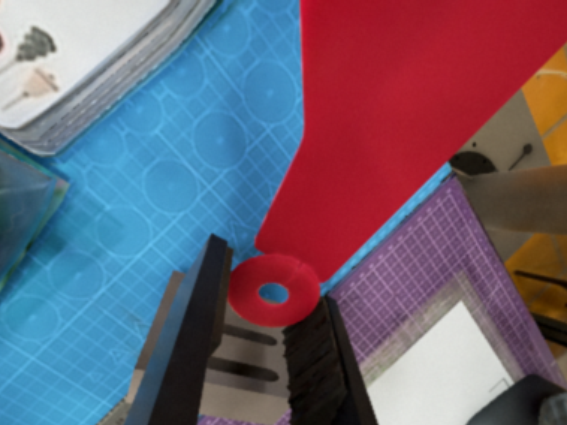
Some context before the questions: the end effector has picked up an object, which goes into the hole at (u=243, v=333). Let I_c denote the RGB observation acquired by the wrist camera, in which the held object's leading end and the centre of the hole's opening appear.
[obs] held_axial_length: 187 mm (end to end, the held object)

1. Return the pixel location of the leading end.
(256, 324)
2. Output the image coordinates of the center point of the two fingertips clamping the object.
(261, 294)
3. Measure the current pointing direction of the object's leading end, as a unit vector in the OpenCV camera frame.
[-0.45, 0.73, 0.52]
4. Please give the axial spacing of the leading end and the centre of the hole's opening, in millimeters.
28.0 mm
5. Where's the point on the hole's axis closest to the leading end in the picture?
(263, 298)
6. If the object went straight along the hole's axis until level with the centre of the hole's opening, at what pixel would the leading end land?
(234, 359)
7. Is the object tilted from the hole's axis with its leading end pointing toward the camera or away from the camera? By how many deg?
toward, 3°
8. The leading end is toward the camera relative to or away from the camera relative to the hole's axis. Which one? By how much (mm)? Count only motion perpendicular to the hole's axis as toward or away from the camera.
toward, 18.1 mm
